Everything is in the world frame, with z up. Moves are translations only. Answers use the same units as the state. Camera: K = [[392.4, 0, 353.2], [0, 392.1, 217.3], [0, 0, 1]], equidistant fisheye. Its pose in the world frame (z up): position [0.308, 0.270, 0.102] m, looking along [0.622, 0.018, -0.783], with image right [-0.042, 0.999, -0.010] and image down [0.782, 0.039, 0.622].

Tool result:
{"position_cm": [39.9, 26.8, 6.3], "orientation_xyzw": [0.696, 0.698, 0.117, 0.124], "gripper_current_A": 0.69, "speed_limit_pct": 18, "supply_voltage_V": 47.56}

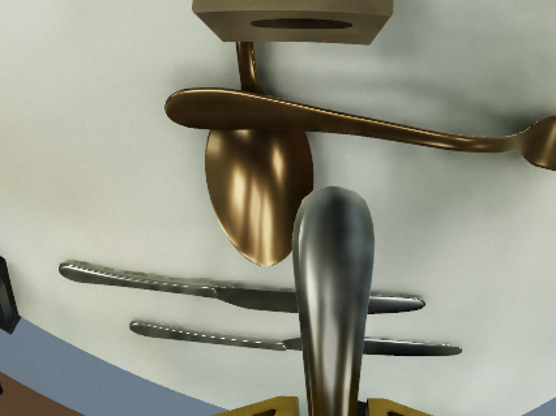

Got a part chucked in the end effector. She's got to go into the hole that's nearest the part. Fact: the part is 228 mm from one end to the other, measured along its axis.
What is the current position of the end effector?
[39.9, 26.8, 6.3]
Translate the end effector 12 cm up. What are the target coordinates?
[39.9, 26.8, 18.3]
